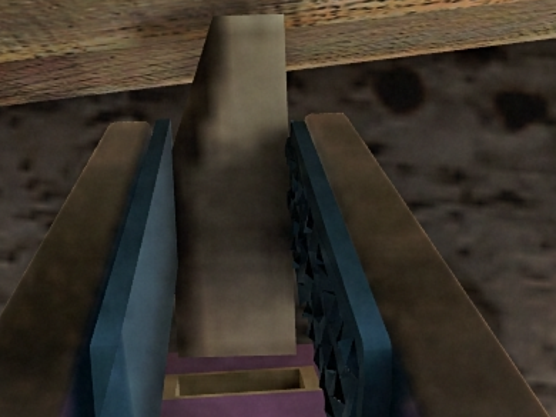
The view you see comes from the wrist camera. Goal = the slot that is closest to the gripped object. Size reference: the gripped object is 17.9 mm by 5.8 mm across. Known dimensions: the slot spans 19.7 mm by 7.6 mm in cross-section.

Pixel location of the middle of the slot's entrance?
(239, 382)
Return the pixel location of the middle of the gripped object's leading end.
(237, 349)
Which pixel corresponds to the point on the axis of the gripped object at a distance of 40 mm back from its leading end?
(225, 86)
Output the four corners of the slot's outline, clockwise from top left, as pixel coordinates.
(178, 376), (299, 368), (305, 388), (174, 396)
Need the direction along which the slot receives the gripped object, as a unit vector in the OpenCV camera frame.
[0.07, 0.98, 0.17]
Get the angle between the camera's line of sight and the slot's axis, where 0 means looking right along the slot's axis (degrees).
67 degrees
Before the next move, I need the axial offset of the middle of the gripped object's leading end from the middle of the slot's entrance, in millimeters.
5.1 mm
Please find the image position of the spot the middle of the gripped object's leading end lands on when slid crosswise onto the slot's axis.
(237, 351)
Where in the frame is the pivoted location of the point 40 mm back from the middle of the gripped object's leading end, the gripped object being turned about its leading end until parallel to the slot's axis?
(220, 87)
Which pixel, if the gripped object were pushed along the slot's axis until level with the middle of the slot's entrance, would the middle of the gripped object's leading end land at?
(239, 380)
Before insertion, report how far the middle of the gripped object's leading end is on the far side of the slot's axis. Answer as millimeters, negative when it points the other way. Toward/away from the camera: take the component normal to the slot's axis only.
0.7
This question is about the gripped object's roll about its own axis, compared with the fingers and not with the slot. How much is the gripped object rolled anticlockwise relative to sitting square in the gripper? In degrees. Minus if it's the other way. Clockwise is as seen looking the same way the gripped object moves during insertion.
-1
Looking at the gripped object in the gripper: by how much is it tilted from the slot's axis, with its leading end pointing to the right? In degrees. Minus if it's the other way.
-1
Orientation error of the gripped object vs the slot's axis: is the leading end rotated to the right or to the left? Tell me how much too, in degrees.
left, 1 degree
